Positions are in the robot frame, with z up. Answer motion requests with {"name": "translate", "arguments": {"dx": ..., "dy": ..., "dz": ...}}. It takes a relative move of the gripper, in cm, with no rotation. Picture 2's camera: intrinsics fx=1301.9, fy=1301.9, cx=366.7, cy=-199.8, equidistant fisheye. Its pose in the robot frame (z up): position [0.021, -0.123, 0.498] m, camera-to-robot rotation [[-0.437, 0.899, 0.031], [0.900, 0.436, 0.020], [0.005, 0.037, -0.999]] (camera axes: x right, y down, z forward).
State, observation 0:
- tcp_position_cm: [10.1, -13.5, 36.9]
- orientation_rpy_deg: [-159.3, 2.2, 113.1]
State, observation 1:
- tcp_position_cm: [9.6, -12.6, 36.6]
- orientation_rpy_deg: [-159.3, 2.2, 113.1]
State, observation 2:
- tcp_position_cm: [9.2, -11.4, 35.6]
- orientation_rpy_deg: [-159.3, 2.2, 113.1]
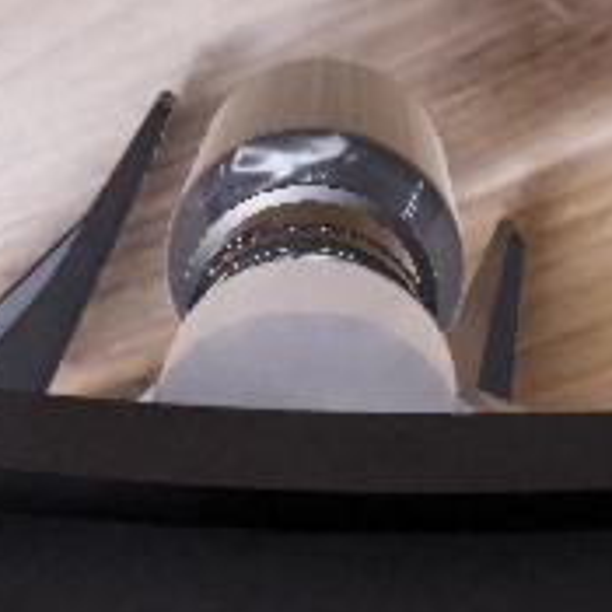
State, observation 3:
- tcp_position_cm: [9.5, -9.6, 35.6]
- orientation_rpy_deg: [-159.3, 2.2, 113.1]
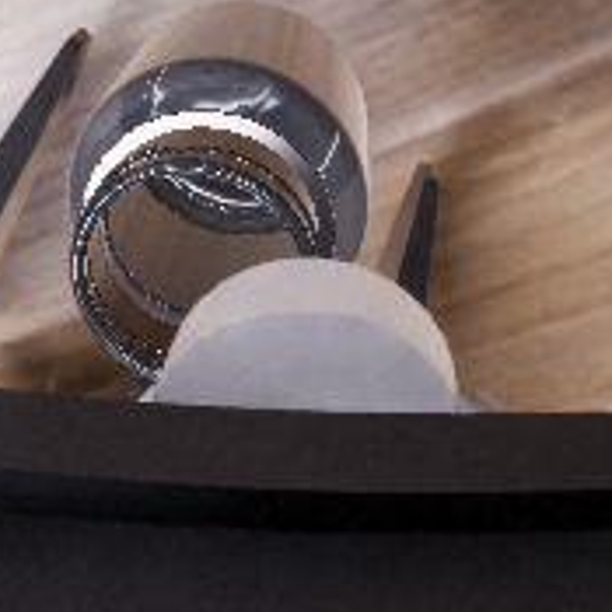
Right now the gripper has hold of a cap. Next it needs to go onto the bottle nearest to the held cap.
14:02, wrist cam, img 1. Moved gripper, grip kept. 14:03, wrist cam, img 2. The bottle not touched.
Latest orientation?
[-159.3, 2.2, 113.1]

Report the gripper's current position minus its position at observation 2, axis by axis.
[0.3, 1.8, 0.0]
